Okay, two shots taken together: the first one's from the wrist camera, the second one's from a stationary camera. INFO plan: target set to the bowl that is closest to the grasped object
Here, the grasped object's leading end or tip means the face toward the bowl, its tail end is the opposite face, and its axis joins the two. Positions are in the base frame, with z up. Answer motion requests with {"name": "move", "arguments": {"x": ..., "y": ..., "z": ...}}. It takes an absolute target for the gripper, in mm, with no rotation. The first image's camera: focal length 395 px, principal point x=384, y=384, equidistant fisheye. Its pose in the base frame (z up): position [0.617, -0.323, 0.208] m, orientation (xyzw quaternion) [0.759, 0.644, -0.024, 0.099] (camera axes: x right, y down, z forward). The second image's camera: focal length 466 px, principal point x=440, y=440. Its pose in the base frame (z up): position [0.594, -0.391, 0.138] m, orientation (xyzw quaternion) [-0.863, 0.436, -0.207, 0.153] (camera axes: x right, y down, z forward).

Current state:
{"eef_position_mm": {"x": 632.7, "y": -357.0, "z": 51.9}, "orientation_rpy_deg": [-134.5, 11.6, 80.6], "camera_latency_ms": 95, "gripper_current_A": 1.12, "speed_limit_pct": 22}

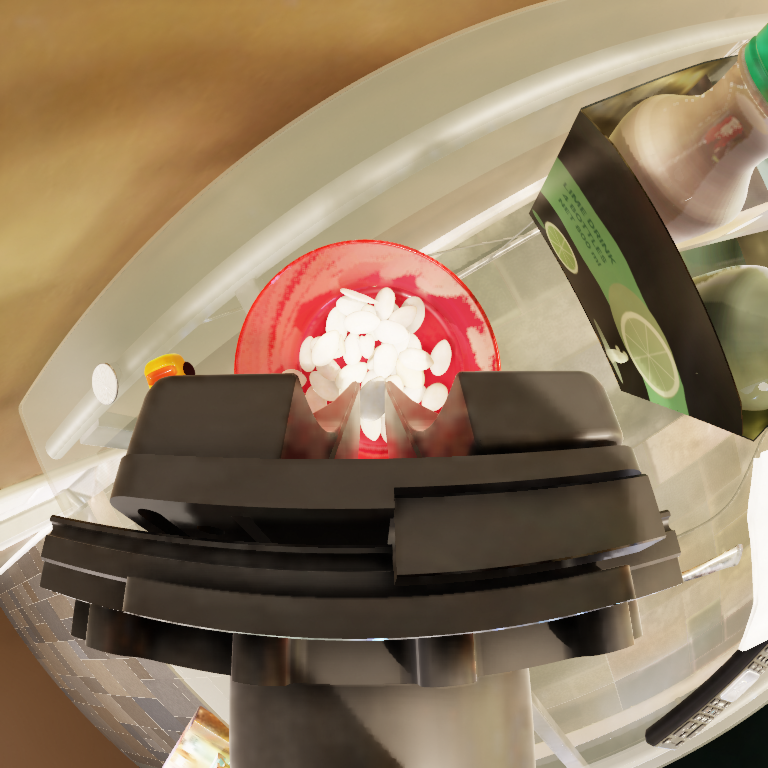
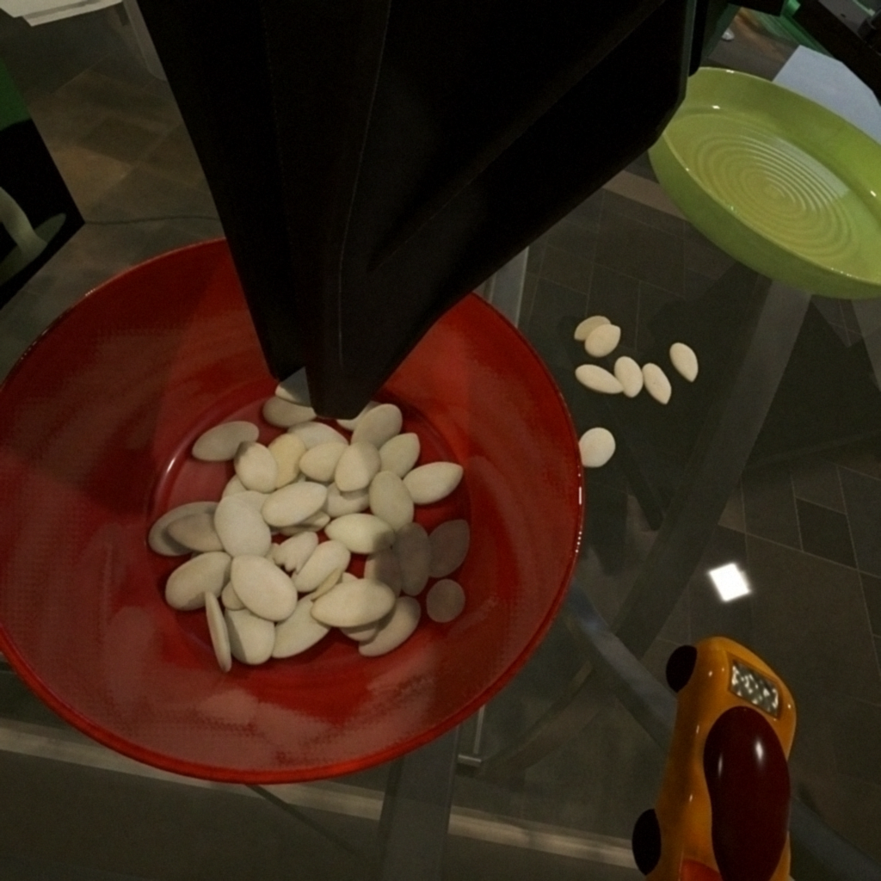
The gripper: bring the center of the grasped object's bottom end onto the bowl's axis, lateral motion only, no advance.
{"name": "move", "arguments": {"x": 624.7, "y": -363.2, "z": 51.9}}
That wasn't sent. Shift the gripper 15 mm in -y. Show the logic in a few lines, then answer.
Now at {"x": 632.7, "y": -357.0, "z": 51.9}
Move by {"x": 0.0, "y": -15.0, "z": 0.0}
x: 632.7 + 0.0 = 632.7
y: -357.0 - 15.0 = -372.0
z: 51.9 + 0.0 = 51.9
Final answer: {"name": "move", "arguments": {"x": 632.7, "y": -372.0, "z": 51.9}}
